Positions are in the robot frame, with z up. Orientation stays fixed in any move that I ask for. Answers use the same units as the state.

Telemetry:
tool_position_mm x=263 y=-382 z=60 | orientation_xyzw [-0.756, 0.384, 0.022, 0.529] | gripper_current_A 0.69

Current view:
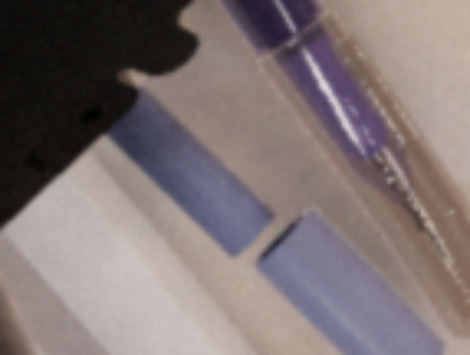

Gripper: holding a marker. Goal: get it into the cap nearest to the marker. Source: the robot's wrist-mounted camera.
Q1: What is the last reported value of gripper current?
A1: 0.69 A
